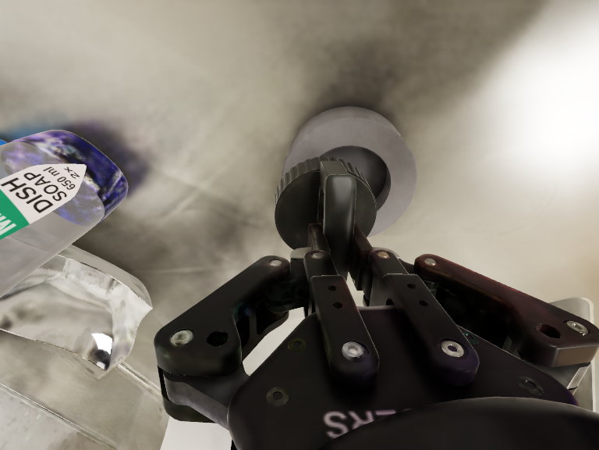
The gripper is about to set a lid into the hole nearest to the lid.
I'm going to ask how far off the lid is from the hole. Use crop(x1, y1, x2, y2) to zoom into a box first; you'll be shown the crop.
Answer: crop(190, 100, 420, 330)
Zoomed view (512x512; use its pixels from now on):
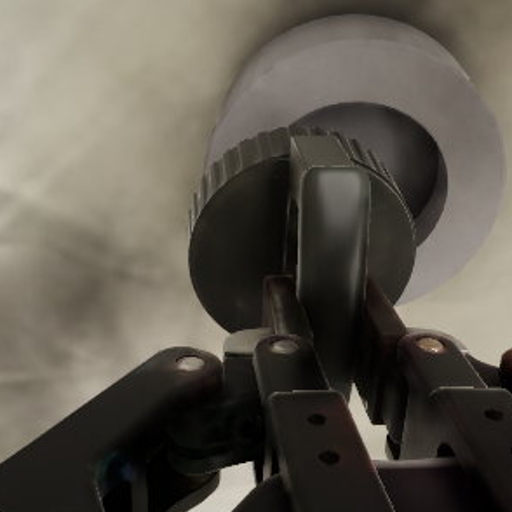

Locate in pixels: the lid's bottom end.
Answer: (294, 229)

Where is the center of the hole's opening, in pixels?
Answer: (350, 194)

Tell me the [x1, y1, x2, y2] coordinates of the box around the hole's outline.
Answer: [257, 102, 448, 273]

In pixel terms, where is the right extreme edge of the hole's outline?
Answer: (448, 187)

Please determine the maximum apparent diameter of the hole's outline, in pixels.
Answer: 192 px

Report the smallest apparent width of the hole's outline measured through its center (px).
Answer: 170 px

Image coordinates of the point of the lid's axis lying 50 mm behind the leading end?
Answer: (318, 316)

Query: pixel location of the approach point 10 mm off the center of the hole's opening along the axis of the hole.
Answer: (352, 206)

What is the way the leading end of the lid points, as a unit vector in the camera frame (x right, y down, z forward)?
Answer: [-0.06, -0.51, 0.86]

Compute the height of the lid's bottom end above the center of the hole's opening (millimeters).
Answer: 37.4 mm

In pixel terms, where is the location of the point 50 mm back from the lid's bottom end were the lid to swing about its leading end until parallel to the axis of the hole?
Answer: (291, 322)

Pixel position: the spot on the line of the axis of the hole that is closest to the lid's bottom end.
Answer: (357, 244)

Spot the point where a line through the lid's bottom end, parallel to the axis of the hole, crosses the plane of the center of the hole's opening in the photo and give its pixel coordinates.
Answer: (295, 180)

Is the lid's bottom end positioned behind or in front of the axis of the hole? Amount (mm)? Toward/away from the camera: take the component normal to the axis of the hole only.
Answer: In front, 7.4 mm

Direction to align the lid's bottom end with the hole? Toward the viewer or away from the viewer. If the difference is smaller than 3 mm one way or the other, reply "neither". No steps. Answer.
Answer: Away

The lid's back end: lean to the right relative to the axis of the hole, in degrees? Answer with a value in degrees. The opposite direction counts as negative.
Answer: 8

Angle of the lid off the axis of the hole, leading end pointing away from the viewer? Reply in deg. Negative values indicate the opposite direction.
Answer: 1
